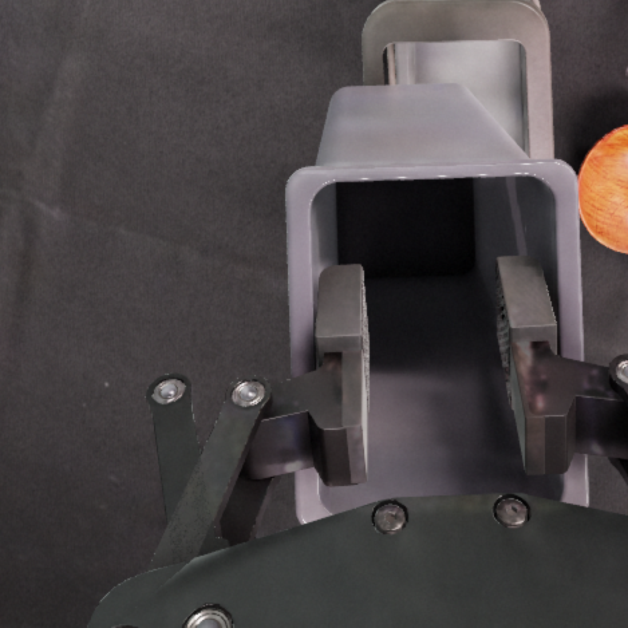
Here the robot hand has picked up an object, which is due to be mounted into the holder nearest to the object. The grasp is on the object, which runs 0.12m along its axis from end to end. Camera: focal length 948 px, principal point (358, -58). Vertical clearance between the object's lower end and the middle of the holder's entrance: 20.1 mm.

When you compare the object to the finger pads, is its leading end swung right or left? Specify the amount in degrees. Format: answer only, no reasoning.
2° left
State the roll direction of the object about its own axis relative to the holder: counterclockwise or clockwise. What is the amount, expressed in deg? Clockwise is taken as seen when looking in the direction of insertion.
0°
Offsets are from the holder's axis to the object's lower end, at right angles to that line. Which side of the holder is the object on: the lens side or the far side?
the far side
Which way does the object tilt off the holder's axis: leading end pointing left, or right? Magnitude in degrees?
7° left
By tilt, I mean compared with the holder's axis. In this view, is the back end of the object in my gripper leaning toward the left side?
No
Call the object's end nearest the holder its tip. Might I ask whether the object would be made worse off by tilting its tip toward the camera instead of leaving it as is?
No
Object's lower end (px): (403, 181)
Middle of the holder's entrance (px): (456, 138)
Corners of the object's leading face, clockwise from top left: (328, 86), (472, 81), (479, 276), (335, 281)
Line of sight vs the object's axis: 14°
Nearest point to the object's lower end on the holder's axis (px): (454, 154)
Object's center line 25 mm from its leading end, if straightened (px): (395, 207)
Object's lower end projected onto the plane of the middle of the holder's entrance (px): (409, 163)
